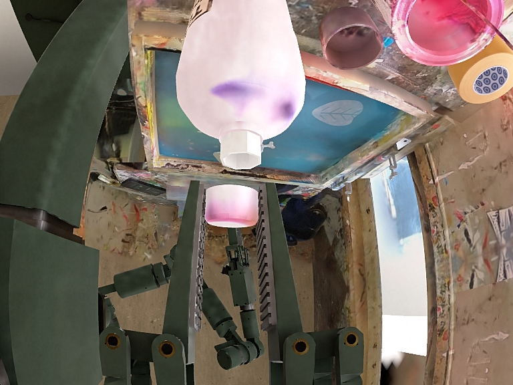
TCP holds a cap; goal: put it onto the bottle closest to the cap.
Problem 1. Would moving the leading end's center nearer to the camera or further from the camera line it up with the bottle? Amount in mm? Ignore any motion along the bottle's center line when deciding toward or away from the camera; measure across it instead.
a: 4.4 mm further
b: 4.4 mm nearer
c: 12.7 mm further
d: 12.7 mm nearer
b

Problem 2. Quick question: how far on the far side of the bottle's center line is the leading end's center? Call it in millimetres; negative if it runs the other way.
4.4

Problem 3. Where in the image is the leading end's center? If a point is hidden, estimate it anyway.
[232, 193]

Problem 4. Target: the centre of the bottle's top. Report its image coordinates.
[240, 161]

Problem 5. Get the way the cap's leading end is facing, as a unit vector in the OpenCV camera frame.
[-0.01, -0.95, 0.32]

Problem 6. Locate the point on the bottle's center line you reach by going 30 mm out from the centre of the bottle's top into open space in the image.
[240, 216]

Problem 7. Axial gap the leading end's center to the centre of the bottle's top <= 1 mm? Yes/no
no

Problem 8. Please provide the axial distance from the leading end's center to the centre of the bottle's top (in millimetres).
16.7

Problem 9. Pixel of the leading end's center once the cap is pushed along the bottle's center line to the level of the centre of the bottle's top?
[232, 164]
